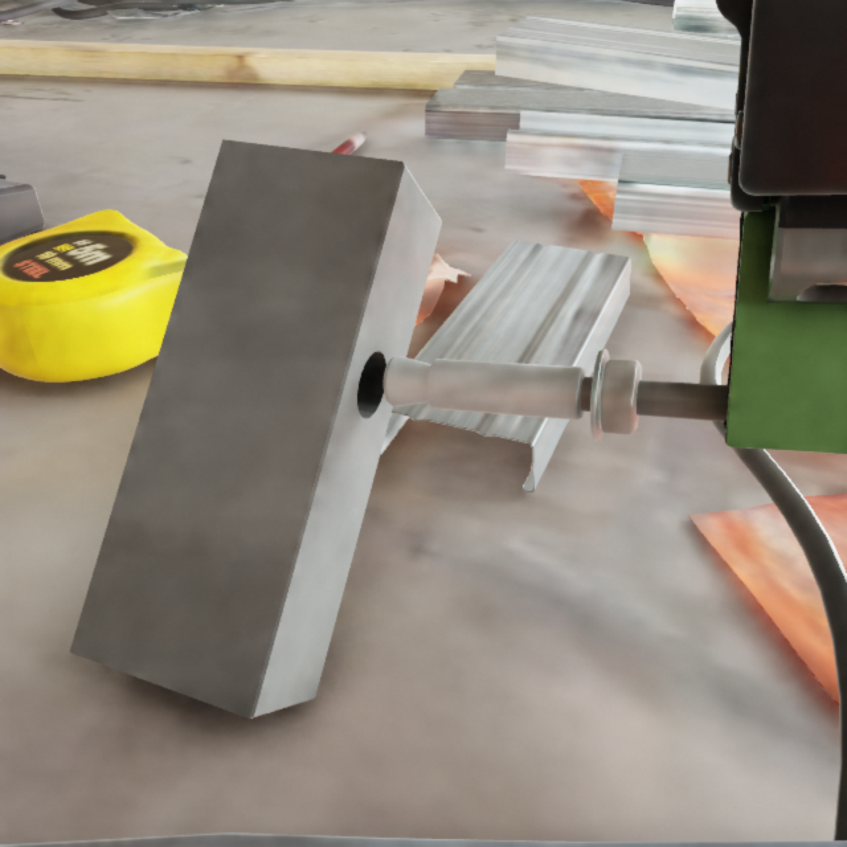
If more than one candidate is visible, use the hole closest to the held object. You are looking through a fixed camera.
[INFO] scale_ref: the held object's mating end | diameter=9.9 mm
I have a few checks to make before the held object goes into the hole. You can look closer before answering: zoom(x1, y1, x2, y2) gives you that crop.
zoom(280, 180, 590, 490)
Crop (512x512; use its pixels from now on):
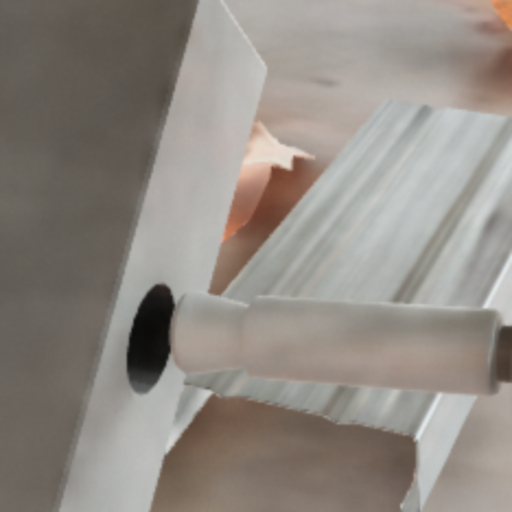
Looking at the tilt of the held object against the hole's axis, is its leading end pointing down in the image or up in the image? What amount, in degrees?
Down, 7.5°
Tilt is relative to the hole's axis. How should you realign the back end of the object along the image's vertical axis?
Tilt it down
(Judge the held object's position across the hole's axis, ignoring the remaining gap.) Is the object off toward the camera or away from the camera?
toward the camera
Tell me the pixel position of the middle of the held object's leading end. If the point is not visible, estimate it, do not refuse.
(176,331)
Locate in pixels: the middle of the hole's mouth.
(151,339)
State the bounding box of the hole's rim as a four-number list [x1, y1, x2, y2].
[126, 283, 175, 394]
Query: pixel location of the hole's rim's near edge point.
(129,334)
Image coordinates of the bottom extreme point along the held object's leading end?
(172,371)
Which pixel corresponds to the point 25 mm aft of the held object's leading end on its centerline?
(384,345)
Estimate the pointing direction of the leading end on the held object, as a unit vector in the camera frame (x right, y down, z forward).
[-0.94, -0.08, 0.32]
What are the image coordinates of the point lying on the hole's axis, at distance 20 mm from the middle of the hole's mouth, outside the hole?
(308,372)
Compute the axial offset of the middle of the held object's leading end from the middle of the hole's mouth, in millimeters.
3.9 mm
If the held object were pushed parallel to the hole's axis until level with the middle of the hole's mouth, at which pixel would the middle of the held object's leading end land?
(145,325)
